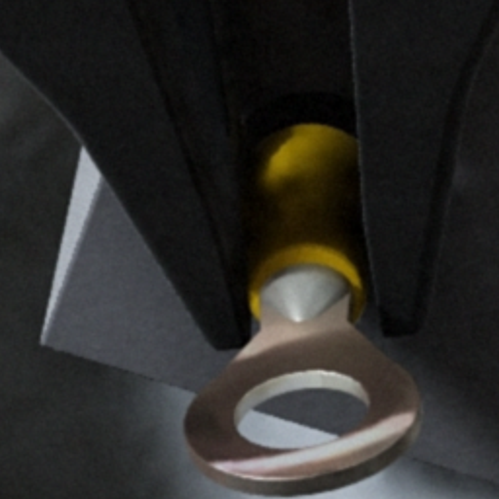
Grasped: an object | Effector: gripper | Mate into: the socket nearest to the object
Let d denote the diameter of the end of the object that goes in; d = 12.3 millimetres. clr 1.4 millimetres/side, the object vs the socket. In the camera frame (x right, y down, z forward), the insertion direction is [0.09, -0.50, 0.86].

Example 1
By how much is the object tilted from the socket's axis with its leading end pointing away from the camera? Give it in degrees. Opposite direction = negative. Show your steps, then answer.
Leading end at (310, 185)
30 mm back along its center line: (304, 371)
If it were straight, that would be at (303, 398)
The difference has a component of 26.4 px towards the camera
At about 10.76 px/mm, that's 26.4 / 10.76 = 2.5 mm
Its back end leans asin(2.5 / 30) = 5° that way, so its leading end points away from the camera
Final answer: 5

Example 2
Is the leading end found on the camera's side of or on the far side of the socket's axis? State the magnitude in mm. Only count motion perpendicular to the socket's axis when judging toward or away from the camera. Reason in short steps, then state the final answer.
Leading end at (310, 185), socket at (313, 164)
Gap along the axis ≈ 7.8 mm
Pushed straight in, it lands at (312, 139)
Its miss has a component of 24.2 px towards the camera
Scale that way ≈ 9.49 px/mm
Offset = 24.2 / 9.49 = 2.6 mm
Final answer: camera's side, 2.6 mm

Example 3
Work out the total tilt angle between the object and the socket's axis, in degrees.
5°
